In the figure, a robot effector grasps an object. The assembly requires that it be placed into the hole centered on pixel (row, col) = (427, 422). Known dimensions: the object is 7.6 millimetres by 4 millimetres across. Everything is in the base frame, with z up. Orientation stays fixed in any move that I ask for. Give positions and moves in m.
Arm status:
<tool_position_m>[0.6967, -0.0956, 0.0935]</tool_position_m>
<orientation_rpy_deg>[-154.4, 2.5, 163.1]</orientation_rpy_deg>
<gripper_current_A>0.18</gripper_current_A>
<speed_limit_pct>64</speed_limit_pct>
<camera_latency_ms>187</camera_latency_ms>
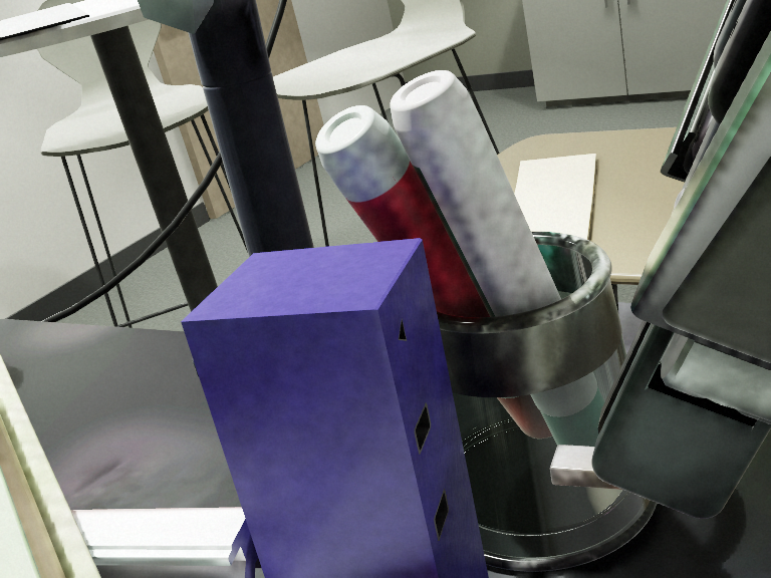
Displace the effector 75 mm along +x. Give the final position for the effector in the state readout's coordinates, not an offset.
[0.7717, -0.0956, 0.0935]
